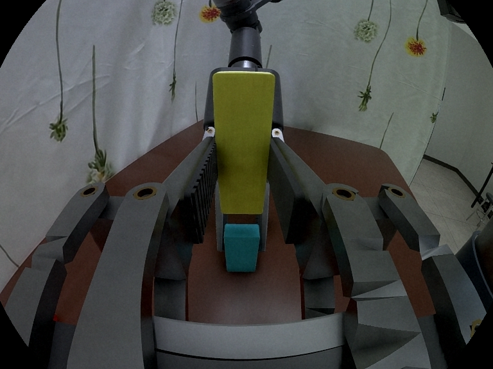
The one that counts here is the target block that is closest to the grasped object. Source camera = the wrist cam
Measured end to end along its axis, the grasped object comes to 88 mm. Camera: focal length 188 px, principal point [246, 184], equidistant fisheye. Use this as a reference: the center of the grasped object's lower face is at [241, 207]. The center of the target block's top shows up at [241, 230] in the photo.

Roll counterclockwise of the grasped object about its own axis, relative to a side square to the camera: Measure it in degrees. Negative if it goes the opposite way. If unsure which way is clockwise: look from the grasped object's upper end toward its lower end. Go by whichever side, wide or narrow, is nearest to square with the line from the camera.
0
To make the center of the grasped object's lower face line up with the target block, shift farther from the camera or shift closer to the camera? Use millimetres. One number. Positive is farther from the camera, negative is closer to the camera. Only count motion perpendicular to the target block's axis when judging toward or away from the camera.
0.7
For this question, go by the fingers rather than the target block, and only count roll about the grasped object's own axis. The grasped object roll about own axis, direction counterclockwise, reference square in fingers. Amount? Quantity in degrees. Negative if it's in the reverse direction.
-1
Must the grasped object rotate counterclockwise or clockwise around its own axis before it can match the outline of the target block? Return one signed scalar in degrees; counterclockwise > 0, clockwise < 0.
1
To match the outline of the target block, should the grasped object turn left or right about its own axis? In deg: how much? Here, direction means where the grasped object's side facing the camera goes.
1 degree right
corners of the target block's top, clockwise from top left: [224, 223], [258, 223], [259, 237], [223, 237]
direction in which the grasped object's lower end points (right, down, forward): [-0.02, 0.79, 0.61]
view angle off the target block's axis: 40 degrees
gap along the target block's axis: 25.7 mm
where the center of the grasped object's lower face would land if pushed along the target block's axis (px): [241, 230]
